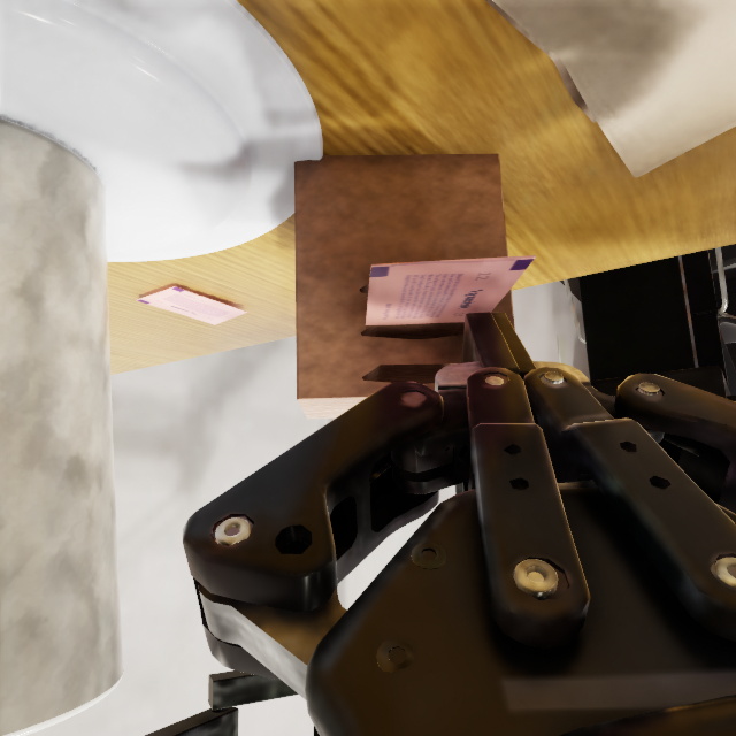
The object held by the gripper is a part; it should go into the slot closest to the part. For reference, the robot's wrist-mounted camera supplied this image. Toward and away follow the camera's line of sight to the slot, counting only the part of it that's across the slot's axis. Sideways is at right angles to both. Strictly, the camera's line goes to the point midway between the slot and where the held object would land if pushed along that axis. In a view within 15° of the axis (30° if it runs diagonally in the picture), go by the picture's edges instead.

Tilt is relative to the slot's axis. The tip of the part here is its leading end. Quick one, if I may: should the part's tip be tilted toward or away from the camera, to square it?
Toward
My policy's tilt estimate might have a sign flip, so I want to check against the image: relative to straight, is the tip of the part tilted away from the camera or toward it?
The tip is tilted away from the camera.
